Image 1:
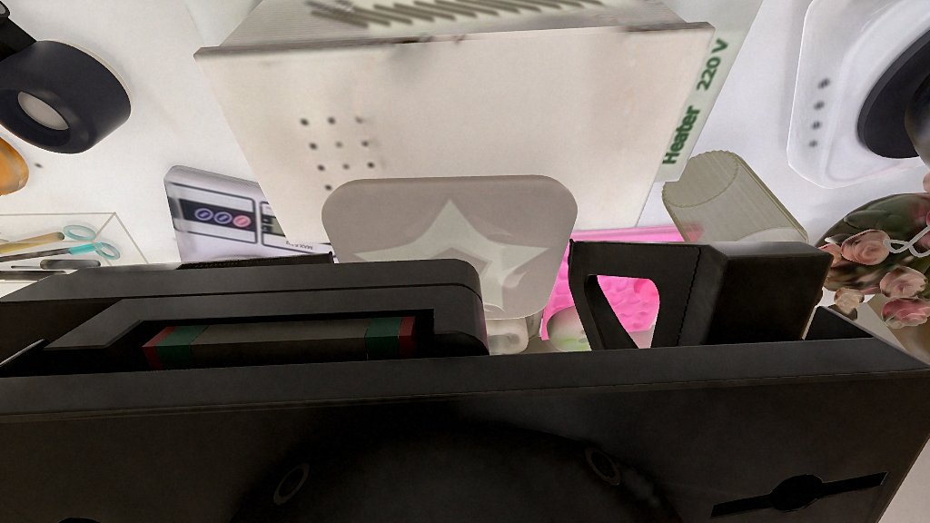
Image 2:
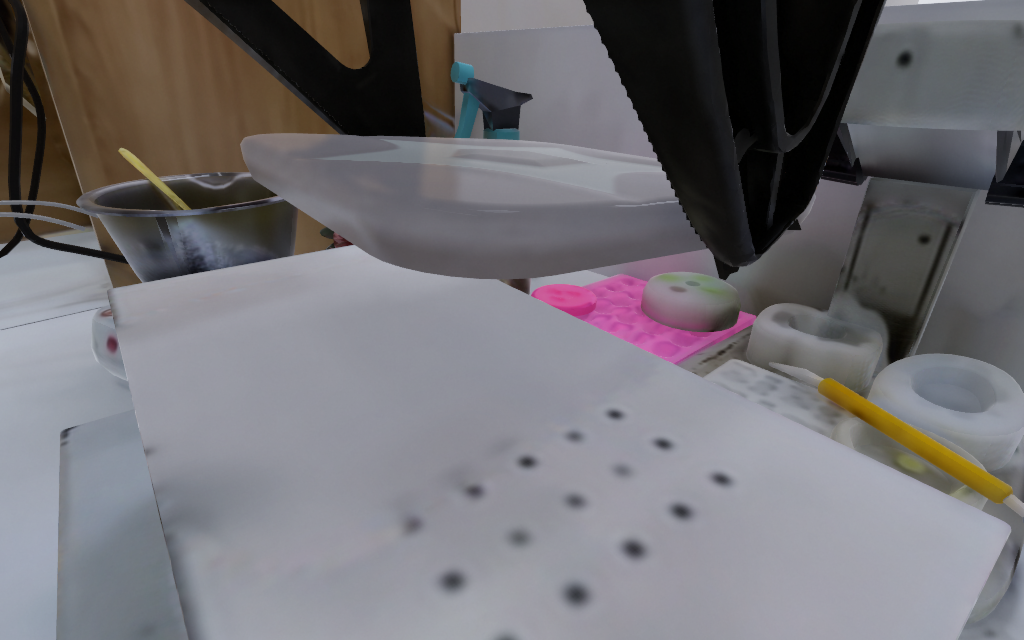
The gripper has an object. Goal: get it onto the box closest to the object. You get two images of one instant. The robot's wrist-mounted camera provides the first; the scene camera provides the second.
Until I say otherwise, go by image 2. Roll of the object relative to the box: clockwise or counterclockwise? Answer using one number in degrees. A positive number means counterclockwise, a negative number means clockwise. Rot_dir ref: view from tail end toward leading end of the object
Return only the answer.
-1.7
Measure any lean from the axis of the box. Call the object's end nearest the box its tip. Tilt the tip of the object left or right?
Right
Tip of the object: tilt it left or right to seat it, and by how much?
Right by 3.5°
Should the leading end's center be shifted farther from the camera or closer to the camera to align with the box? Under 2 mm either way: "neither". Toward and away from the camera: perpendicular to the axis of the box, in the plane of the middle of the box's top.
closer
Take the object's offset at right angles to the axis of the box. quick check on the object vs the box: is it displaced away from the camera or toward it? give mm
away from the camera, 7.3 mm
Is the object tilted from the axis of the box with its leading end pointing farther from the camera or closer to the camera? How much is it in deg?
2.0° closer
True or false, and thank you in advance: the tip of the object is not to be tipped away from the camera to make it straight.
False
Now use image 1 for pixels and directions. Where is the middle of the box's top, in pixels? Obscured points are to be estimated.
(459, 159)
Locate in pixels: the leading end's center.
(452, 255)
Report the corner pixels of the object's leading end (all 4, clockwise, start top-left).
(315, 178), (580, 172), (540, 304), (366, 310)
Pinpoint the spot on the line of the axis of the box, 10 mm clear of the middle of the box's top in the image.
(460, 175)
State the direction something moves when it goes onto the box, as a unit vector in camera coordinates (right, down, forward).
[-0.04, -0.75, 0.66]
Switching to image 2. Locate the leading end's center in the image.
(512, 196)
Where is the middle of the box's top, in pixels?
(407, 366)
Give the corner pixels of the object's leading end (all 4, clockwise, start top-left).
(234, 168), (536, 166), (829, 228), (431, 299)
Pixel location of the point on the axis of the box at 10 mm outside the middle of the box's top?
(403, 317)
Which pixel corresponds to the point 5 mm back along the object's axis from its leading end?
(514, 167)
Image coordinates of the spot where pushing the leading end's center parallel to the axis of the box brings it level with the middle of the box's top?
(510, 344)
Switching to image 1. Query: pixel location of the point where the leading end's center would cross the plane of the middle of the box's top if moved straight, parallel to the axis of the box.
(451, 202)
